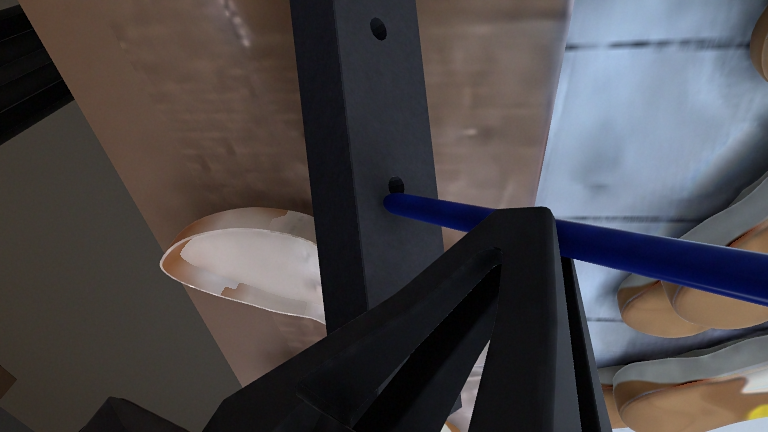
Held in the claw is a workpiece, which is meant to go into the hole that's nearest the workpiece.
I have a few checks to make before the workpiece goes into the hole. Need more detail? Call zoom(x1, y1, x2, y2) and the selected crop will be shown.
zoom(330, 170, 450, 290)
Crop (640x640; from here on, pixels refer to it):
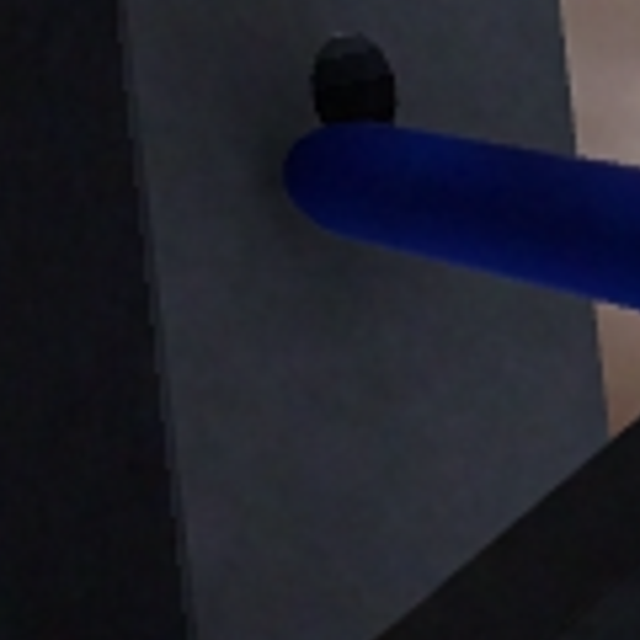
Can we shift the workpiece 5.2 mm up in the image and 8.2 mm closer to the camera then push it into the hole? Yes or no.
No. That move goes the wrong way. Tilt the workpiece's back end 11.0 deg up in the image and 12.9 deg farther from the camera, pivoting on its leading end. Shift the workpiece 5.2 mm up in the image and 8.2 mm farther from the camera. Then push it straight in.
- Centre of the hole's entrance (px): (355, 91)
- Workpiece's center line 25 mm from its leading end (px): (553, 220)
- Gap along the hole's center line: 3.2 mm
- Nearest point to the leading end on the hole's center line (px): (387, 85)
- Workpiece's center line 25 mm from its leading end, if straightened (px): (610, 127)
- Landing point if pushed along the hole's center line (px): (287, 177)
